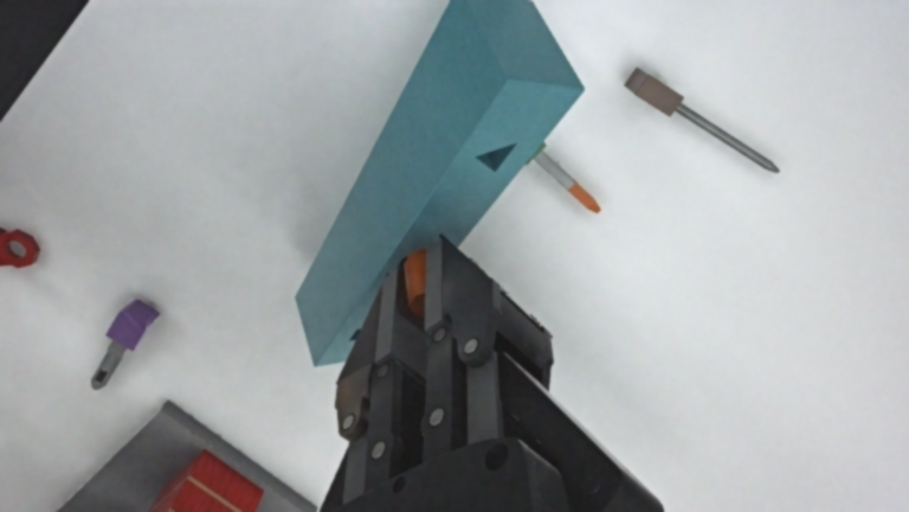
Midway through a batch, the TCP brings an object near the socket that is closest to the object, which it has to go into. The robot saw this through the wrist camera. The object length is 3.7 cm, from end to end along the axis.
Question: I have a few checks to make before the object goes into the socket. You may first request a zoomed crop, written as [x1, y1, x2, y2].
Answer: [370, 210, 490, 330]
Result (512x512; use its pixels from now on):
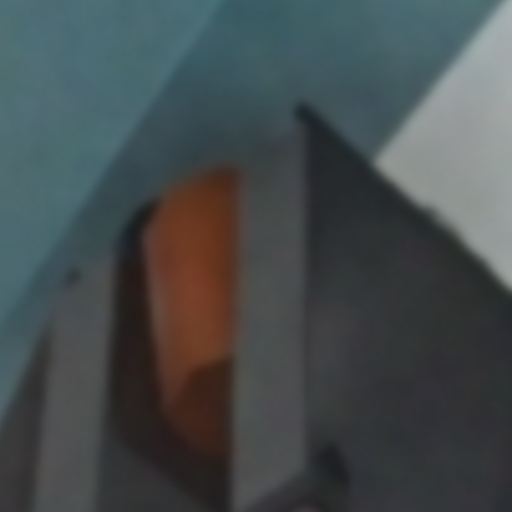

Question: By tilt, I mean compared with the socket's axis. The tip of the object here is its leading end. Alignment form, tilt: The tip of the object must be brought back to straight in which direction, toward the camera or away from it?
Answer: The tip must be brought back 19.1° toward the camera.

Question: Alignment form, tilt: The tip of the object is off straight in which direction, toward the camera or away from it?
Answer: The tip is off straight by 19.1° away from the camera.

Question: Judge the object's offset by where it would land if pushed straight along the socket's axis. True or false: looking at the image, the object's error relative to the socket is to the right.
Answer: True

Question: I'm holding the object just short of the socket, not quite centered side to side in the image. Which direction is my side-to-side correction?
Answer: Leftward.

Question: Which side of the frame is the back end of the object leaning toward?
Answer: Left

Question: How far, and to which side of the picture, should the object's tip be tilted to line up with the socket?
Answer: 9.1° to the left

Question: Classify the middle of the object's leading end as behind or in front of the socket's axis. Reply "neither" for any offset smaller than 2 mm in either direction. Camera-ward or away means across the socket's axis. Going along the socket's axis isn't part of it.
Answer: In front

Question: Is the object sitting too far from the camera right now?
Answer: No

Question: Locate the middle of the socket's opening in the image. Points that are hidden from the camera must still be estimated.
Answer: [204, 221]

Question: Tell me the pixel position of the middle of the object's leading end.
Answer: [229, 223]

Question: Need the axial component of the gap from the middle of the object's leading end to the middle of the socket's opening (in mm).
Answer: 4

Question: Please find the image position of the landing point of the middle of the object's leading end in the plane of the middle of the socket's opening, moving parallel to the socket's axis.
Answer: [212, 178]
